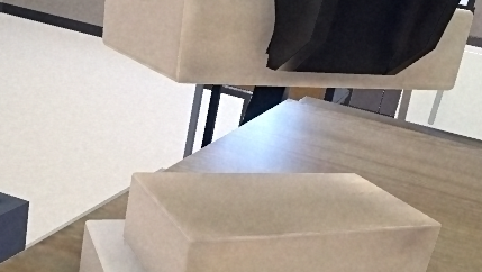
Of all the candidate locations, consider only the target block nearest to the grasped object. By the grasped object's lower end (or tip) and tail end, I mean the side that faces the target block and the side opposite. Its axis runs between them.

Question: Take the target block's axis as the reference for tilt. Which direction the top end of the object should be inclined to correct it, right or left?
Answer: It should be inclined to the right.

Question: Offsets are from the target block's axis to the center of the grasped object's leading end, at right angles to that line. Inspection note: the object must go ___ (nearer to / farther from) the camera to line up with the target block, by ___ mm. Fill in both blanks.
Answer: Farther from, 4.3 mm

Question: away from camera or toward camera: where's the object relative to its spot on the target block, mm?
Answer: toward camera, 4.3 mm

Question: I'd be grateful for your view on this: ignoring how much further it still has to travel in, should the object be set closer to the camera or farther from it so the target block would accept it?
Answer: farther

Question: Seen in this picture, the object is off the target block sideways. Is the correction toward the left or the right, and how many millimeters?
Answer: Toward the right, 7.1 mm
